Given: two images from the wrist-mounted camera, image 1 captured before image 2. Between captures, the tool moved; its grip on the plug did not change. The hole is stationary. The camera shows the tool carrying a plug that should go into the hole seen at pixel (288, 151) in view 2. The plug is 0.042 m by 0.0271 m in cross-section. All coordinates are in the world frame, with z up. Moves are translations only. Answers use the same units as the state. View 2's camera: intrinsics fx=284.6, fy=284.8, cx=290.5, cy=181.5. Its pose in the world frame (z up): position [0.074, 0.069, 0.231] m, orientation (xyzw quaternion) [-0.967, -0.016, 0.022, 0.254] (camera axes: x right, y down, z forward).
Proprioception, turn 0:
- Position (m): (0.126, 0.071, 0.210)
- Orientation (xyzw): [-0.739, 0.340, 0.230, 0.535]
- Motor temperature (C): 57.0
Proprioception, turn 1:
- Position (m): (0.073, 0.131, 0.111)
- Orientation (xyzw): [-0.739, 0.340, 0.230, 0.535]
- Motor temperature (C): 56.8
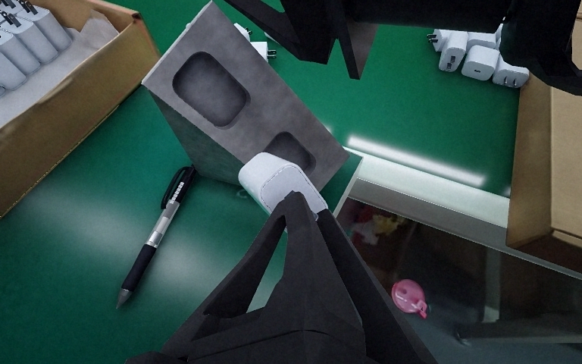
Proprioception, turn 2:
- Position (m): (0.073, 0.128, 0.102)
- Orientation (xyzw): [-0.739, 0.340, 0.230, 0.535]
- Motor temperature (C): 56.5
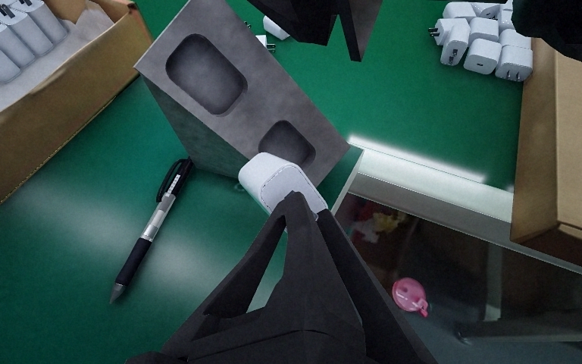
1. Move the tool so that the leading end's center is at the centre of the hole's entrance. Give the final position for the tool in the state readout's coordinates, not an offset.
(0.083, 0.167, 0.086)
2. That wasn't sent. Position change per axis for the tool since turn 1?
(0.000, -0.003, -0.009)
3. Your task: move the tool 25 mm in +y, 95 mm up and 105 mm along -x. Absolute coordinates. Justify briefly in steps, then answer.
Now at (0.073, 0.128, 0.102)
Move by (-0.105, 0.025, 0.095)
x: 0.073 - 0.105 = -0.032
y: 0.128 + 0.025 = 0.153
z: 0.102 + 0.095 = 0.197
Final answer: (-0.032, 0.153, 0.197)
